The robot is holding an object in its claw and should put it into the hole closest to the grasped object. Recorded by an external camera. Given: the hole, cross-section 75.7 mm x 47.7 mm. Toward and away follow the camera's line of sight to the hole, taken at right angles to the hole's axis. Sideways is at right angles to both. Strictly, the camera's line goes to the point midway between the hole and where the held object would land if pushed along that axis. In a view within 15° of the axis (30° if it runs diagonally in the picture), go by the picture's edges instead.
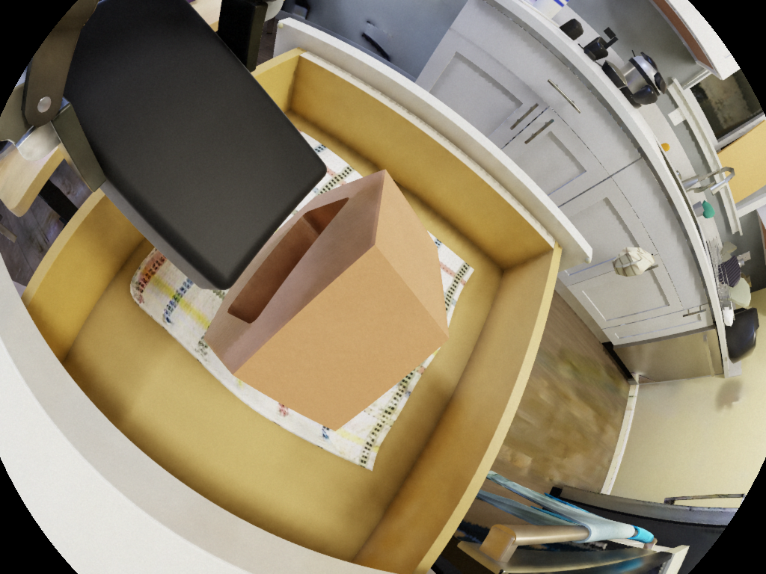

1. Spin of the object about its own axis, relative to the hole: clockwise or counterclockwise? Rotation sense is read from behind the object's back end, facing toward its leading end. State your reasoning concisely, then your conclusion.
Across its leading end, its midline runs from (216, 291) to (306, 184)
Matched to the hole, that would run from (215, 291) to (308, 183)
So it's rolled about 3° counterclockwise
So: counterclockwise

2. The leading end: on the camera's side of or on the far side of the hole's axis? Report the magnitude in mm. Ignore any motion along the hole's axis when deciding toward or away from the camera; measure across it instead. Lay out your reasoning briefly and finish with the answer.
Leading end at (263, 231), hole at (283, 255)
Gap along the axis ≈ 15.9 mm
Pushed straight in, it lands at (286, 253)
Its miss has a component of 1.0 px towards the camera
Scale that way ≈ 0.54 px/mm
Offset = 1.0 / 0.54 = 1.9 mm
So: camera's side, 1.9 mm

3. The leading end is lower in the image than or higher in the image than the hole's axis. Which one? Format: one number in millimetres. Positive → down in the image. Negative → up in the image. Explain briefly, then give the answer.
Leading end at (263, 231), hole at (283, 255)
Gap along the axis ≈ 15.9 mm
Pushed straight in, it lands at (286, 253)
Its miss has a component of 3.2 px up in the image
Scale that way ≈ 2.04 px/mm
Offset = 3.2 / 2.04 = 1.6 mm
So: -1.6

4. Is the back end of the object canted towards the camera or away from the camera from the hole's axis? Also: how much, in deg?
towards, 1°

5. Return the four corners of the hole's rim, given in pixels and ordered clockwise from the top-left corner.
(304, 212), (352, 195), (252, 325), (225, 312)

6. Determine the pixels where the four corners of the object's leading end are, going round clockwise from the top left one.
(286, 194), (331, 171), (230, 293), (206, 291)

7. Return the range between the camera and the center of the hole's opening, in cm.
14.5 cm

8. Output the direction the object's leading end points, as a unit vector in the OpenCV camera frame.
[0.54, 0.62, 0.57]

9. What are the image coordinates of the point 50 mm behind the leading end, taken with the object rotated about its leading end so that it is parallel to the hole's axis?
(192, 155)

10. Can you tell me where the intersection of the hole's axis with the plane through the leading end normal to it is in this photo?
(261, 233)
